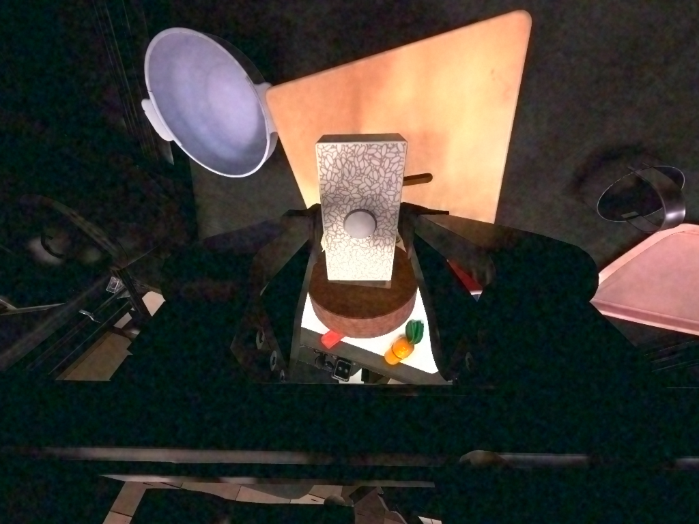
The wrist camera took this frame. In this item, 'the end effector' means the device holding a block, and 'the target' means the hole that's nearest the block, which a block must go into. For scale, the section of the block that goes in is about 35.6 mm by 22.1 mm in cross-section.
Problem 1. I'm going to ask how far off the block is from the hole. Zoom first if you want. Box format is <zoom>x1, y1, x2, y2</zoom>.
<zoom>220, 140, 550, 470</zoom>
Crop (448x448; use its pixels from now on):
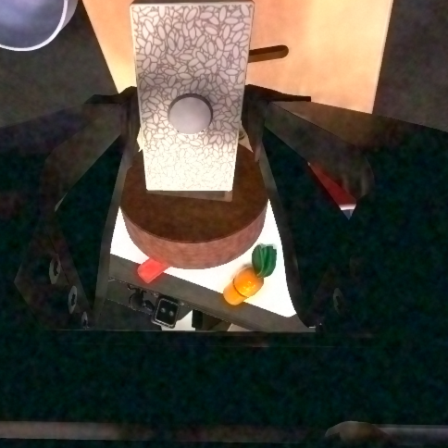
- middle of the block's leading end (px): (189, 174)
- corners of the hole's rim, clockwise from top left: (163, 161), (228, 166), (224, 197), (153, 190)
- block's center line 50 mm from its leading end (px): (190, 61)
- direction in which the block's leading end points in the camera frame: [0.01, 0.81, 0.58]
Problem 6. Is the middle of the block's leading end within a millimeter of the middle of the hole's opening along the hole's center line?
no
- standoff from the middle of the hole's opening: 21.9 mm
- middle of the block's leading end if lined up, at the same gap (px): (190, 146)
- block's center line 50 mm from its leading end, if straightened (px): (182, 67)
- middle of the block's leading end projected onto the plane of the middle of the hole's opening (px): (191, 207)
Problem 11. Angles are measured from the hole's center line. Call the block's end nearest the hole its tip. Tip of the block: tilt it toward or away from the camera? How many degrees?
Away, 6.2°
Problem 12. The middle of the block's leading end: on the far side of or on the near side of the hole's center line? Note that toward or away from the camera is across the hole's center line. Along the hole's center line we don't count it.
near side
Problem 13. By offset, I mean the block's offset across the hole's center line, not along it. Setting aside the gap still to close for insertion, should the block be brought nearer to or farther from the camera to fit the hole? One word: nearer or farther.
farther
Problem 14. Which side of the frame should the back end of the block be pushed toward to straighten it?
Left
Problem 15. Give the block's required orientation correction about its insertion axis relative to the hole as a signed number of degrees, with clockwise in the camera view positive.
10.1°
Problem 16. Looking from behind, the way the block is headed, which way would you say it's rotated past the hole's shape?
Counterclockwise.
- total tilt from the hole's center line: 7.1 degrees
